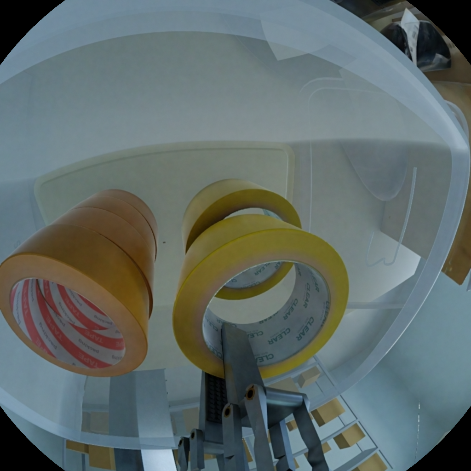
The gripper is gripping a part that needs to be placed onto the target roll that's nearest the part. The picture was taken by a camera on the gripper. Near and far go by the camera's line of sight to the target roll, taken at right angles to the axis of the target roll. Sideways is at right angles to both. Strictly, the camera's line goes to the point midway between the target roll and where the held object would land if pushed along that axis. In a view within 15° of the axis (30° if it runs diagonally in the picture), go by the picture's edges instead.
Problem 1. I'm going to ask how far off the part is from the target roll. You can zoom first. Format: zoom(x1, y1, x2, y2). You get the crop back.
zoom(100, 120, 390, 410)
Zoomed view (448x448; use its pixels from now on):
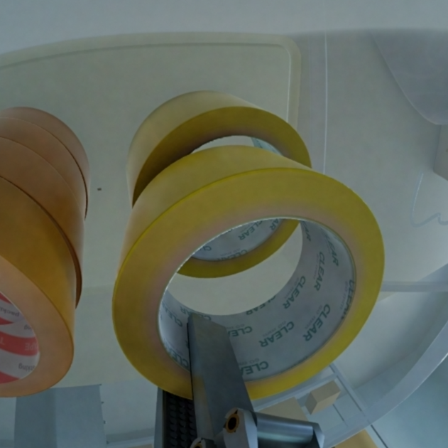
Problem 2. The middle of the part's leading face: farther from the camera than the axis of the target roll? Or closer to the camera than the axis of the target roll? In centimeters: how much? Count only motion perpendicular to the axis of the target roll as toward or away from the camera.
farther, 1.2 cm
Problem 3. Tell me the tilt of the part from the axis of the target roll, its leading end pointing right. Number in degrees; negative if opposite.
0.7
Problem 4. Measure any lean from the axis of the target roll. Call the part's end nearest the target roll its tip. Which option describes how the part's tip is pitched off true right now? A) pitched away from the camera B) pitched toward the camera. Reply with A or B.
A
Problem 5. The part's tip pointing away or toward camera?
away
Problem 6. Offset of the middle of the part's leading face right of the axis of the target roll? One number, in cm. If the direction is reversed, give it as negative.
-1.5
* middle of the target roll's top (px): (231, 204)
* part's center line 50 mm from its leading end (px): (257, 300)
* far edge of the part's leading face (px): (274, 312)
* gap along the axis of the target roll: 2.0 cm
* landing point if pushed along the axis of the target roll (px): (218, 230)
